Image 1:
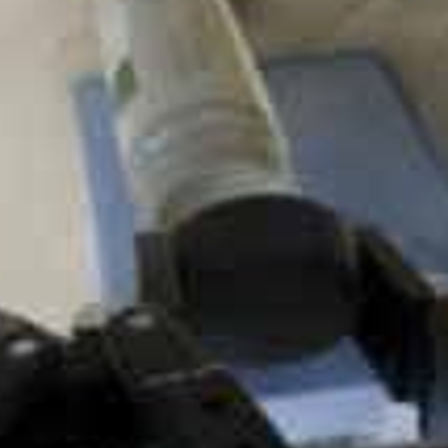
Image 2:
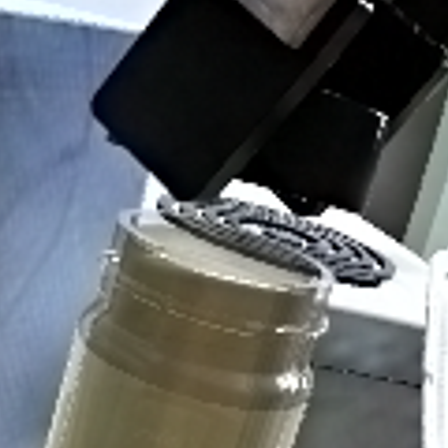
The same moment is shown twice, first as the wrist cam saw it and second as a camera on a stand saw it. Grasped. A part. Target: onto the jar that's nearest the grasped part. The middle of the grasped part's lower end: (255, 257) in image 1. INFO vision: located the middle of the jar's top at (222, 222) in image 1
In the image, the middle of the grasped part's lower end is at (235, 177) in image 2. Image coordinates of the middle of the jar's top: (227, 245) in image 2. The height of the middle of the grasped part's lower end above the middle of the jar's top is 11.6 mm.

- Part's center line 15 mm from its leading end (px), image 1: (265, 315)
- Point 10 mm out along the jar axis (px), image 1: (232, 255)
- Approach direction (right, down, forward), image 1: [-0.13, -0.70, 0.71]
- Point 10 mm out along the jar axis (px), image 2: (243, 185)
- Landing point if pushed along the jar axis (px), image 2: (215, 247)
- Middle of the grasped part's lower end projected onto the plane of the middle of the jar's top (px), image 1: (242, 220)
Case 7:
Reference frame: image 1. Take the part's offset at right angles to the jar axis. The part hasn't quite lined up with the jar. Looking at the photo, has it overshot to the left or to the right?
It has overshot to the right.
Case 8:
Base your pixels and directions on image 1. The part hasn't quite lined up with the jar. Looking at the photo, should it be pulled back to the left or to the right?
It should be pulled back to the left.
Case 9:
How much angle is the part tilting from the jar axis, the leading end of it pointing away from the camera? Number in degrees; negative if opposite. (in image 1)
-1
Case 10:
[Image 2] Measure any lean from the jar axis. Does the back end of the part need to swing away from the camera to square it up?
No
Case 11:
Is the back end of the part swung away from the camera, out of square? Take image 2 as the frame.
Yes
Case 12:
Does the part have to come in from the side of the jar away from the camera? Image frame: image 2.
No
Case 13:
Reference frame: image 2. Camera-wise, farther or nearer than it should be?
Nearer
